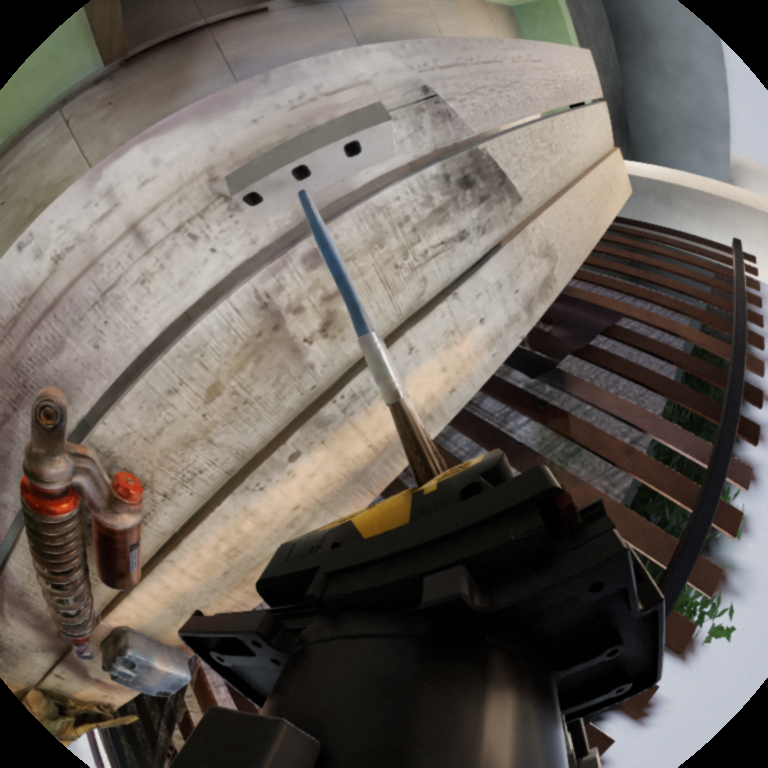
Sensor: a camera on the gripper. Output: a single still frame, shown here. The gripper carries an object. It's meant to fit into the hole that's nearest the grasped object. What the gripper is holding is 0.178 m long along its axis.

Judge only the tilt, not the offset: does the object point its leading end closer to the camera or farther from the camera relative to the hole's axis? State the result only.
farther
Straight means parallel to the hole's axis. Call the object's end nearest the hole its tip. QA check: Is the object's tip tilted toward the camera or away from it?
The tip is tilted 12° away from the camera.
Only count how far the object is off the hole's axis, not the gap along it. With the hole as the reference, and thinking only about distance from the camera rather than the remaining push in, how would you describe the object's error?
Further from the camera than the target
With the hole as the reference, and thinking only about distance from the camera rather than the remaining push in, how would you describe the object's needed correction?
Closer to the camera
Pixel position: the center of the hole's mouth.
(301, 172)
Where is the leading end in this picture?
(301, 190)
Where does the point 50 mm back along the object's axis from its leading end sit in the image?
(330, 252)
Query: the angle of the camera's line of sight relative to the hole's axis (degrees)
56°
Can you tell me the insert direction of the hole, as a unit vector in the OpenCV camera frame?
[-0.40, -0.91, -0.09]
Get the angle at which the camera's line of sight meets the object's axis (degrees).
47°
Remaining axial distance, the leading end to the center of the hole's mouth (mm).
10.6 mm
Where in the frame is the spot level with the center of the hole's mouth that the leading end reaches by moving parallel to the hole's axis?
(295, 177)
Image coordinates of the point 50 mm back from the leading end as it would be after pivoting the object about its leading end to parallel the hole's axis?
(331, 260)
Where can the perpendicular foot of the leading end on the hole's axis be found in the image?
(307, 185)
